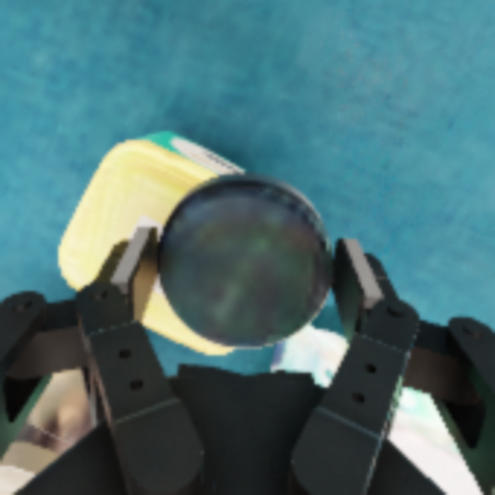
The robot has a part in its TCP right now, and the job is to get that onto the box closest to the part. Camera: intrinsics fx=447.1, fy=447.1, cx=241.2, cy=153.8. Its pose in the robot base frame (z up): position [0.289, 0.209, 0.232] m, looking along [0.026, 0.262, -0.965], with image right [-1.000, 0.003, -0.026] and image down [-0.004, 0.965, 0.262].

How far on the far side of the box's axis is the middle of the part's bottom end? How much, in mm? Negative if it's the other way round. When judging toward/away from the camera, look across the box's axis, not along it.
-11
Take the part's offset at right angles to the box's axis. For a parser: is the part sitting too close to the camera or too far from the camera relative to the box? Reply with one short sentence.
It is too close to the camera.
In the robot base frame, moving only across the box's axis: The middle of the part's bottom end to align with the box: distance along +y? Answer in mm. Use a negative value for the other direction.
5
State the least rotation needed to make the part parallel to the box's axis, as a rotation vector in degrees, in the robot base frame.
[-1, 1, 0]
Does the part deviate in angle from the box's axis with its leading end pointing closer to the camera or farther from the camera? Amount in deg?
1.1° farther
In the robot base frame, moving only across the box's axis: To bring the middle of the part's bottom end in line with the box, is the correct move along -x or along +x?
+x
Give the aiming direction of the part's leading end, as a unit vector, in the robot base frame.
[0.01, 0.02, -1.00]
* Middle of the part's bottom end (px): (243, 254)
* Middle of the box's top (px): (175, 263)
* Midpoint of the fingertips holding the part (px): (246, 255)
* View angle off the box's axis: 30.5°
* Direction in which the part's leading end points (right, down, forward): [0.02, -0.24, 0.97]
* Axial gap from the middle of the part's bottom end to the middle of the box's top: 2 mm
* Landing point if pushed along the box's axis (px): (243, 252)
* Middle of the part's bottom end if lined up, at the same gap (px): (174, 266)
